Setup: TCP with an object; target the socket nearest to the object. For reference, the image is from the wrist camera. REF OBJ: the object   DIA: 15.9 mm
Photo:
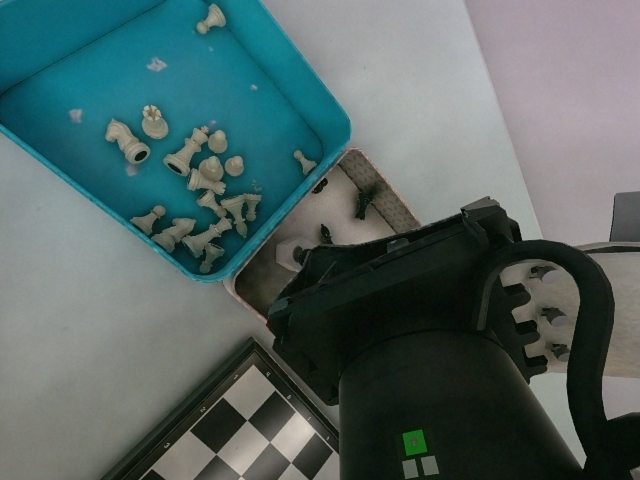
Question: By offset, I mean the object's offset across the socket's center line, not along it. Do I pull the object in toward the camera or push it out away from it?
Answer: Push it out away from the camera, 4.6 mm.
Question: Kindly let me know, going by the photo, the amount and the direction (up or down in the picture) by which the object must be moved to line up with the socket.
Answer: Up, 3.4 mm
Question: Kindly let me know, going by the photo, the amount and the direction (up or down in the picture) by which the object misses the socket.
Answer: Down, 3.4 mm
